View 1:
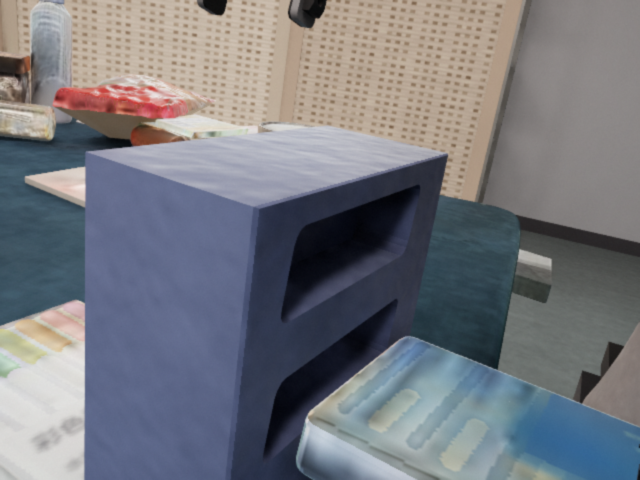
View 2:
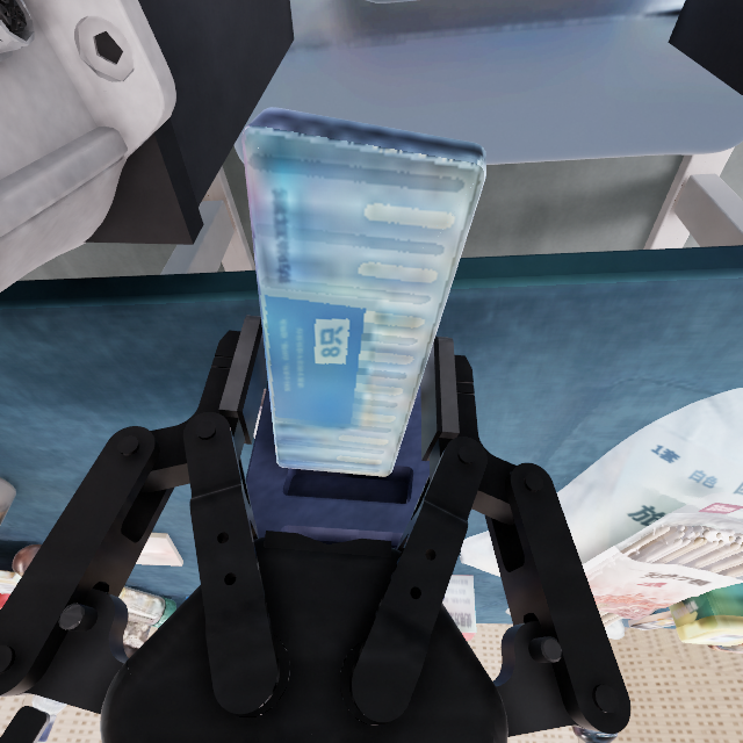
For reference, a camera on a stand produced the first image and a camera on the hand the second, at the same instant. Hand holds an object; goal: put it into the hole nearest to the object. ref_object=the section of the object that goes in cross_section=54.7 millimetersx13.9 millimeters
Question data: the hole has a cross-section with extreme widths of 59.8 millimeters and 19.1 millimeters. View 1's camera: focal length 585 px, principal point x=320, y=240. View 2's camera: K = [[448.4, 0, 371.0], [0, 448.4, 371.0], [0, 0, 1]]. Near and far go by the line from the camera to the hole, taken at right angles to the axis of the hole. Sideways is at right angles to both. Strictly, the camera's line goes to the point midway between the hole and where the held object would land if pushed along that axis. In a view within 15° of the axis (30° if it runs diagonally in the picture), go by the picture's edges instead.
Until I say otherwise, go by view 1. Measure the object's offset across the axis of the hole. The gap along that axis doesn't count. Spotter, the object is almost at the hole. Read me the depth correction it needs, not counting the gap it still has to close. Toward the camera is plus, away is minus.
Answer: +10 mm
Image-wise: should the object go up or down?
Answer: Up
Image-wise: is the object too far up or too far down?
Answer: Too far down
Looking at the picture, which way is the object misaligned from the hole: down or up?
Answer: Down
